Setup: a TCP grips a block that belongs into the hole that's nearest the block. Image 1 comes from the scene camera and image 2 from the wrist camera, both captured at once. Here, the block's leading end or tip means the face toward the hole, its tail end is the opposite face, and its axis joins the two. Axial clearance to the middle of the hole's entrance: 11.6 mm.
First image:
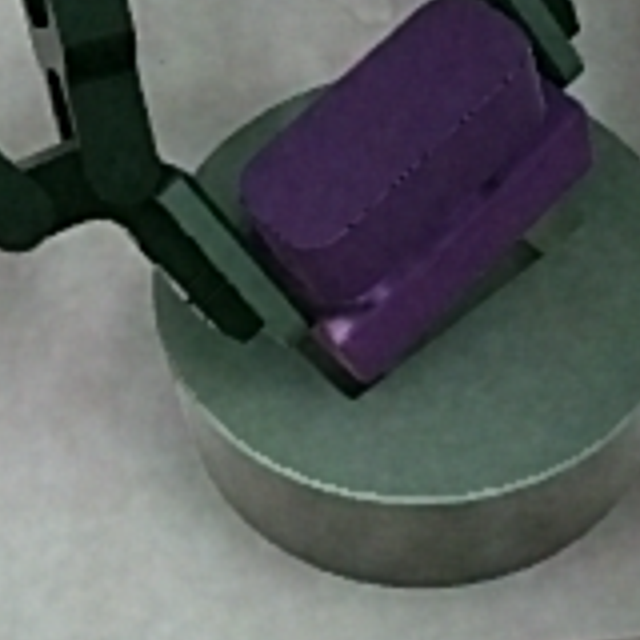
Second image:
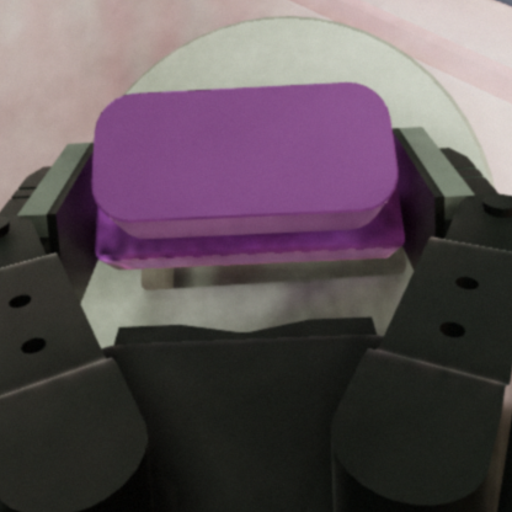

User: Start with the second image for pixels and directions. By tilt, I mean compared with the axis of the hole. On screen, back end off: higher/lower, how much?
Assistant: Lower, 2°

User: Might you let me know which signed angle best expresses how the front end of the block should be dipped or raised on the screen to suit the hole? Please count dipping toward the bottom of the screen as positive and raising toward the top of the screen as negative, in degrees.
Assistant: +2°

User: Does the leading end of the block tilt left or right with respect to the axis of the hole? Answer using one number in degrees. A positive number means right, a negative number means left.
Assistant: -14

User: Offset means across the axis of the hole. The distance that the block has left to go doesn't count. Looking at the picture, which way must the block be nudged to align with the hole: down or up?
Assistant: Down

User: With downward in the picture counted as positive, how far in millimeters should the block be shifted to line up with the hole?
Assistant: +1.9 mm

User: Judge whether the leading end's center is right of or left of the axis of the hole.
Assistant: Left

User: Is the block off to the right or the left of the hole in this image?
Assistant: The left
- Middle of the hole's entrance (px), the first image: [420, 258]
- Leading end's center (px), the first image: [430, 225]
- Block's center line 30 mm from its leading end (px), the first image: [394, 139]
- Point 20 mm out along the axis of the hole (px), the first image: [418, 194]
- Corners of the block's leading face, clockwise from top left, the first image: [262, 290], [486, 80], [599, 160], [366, 387]
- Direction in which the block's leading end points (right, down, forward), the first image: [0.27, 0.44, 0.86]
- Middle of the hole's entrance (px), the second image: [264, 211]
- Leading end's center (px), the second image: [248, 193]
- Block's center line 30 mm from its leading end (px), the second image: [244, 160]
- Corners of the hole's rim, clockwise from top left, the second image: [145, 160], [387, 133], [407, 273], [140, 290]
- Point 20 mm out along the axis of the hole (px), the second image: [243, 192]
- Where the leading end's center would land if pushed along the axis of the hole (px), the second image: [260, 203]
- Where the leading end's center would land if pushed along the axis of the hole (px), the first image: [430, 261]
